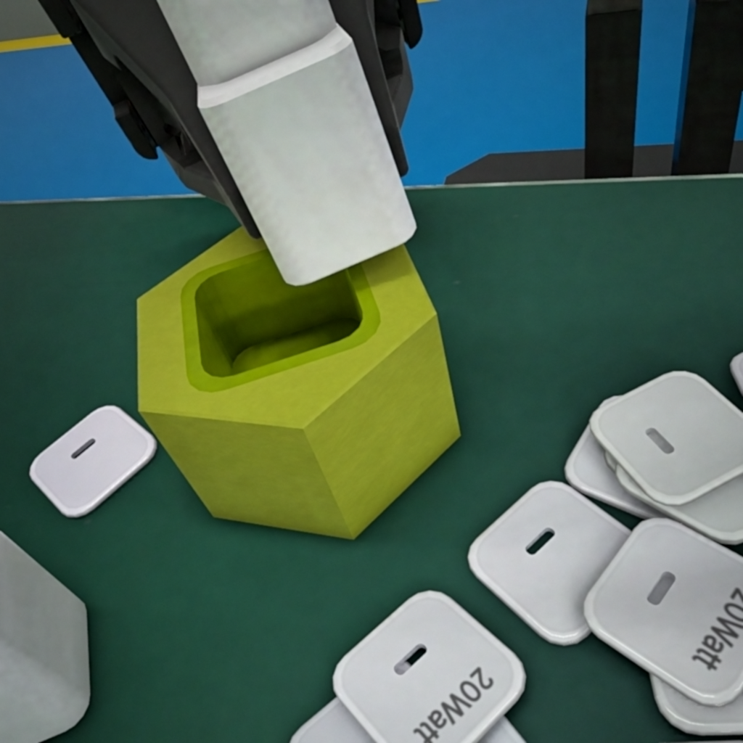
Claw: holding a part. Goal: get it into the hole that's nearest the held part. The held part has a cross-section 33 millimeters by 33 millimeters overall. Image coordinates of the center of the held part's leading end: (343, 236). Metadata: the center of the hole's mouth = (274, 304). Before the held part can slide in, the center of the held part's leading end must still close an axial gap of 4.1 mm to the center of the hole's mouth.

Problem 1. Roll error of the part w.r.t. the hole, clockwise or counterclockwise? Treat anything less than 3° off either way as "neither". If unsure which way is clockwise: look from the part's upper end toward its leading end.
neither
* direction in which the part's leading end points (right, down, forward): [0.33, 0.74, 0.59]
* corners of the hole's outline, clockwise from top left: (192, 281), (335, 235), (369, 331), (203, 385)
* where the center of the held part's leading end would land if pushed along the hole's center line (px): (347, 249)
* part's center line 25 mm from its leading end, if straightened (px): (316, 144)
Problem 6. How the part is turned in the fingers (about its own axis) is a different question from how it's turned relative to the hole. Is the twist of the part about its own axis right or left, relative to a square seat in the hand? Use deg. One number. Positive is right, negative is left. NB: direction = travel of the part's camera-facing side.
-0.9
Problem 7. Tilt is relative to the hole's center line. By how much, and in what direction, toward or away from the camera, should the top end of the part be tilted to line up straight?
10.3° toward the camera
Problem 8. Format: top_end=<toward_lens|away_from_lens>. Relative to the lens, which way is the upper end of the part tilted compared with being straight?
top_end=away_from_lens
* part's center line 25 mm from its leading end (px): (303, 141)
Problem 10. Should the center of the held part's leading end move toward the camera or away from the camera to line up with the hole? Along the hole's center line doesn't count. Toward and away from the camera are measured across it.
toward
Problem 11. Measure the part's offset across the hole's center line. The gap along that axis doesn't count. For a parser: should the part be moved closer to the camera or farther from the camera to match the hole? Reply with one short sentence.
It should be moved closer to the camera.
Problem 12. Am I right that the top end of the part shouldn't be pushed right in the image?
No
